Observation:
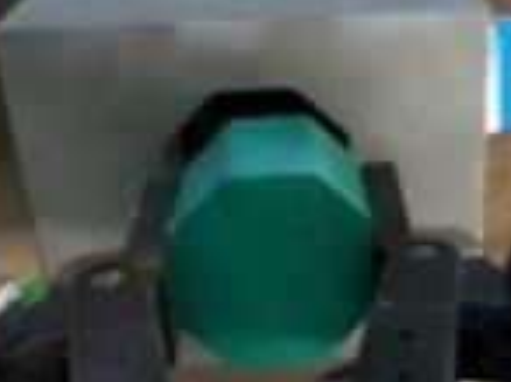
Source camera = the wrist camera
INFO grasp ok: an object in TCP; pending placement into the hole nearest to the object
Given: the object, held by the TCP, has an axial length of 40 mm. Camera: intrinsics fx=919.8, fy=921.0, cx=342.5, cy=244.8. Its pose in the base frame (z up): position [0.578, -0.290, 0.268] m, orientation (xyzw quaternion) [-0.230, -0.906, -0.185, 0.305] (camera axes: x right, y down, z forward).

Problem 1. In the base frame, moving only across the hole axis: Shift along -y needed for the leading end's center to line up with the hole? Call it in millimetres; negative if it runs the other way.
4.8

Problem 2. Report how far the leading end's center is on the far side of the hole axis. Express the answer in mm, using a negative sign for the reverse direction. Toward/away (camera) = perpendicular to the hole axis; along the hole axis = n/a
3.6

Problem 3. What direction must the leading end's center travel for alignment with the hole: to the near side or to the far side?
Near side

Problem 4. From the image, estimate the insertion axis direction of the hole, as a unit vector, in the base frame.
[-0.64, 0.00, -0.77]

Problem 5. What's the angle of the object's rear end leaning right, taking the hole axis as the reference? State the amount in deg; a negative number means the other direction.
1

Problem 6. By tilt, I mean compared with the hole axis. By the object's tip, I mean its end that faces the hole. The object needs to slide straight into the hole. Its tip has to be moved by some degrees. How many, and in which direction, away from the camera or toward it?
6 degrees, toward the camera.

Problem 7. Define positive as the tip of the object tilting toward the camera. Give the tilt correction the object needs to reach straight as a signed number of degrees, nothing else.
6

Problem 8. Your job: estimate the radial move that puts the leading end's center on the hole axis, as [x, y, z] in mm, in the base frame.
[1.3, -4.8, -1.1]

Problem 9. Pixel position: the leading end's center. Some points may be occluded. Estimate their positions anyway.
(274,200)

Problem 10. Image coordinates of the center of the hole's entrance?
(259,176)

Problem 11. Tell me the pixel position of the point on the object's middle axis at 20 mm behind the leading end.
(273,235)

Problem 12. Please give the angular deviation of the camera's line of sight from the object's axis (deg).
20

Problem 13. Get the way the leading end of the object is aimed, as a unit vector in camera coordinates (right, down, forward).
[-0.06, -0.39, 0.92]

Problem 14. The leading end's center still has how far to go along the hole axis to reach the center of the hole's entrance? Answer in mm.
3.8 mm

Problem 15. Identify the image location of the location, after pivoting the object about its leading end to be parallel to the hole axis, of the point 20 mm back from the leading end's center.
(271,245)

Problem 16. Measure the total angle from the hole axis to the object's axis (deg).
6
